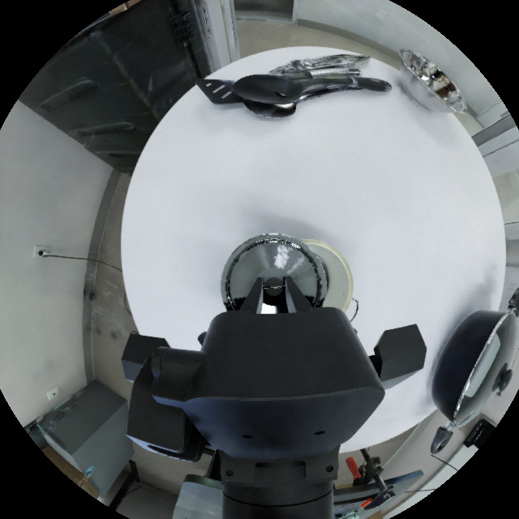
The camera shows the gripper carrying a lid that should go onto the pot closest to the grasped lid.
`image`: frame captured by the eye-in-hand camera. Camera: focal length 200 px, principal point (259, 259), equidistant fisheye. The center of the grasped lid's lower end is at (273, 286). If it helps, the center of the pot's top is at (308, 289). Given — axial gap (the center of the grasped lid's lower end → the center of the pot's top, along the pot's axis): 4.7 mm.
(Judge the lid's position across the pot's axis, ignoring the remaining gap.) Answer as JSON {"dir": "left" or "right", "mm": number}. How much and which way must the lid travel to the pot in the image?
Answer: {"dir": "right", "mm": 34}
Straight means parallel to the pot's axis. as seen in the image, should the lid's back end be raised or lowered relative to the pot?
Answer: it should be lowered.
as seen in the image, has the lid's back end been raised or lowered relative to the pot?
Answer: it's been raised.
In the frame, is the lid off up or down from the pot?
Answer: up
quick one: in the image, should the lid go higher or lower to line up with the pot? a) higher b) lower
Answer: b
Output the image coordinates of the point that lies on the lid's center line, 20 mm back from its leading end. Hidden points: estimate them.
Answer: (274, 287)
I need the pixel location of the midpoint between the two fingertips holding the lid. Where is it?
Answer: (272, 280)
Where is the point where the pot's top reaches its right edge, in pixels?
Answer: (353, 288)
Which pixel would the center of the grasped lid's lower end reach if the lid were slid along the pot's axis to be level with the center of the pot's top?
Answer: (273, 285)
